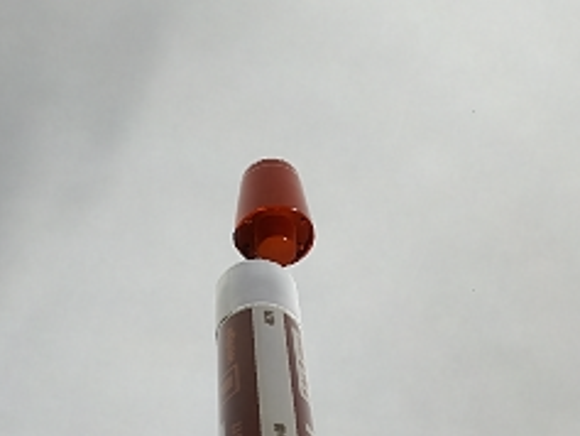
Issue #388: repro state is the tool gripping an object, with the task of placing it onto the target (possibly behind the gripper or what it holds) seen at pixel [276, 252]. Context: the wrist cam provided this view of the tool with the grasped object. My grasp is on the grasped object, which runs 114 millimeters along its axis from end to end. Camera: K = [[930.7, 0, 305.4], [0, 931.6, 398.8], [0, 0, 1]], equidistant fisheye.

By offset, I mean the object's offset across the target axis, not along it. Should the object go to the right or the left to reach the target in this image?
The right

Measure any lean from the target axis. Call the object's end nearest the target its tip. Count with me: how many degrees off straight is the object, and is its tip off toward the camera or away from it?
6.3 degrees, away from the camera.

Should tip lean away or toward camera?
toward

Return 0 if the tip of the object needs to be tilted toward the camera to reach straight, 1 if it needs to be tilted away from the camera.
0
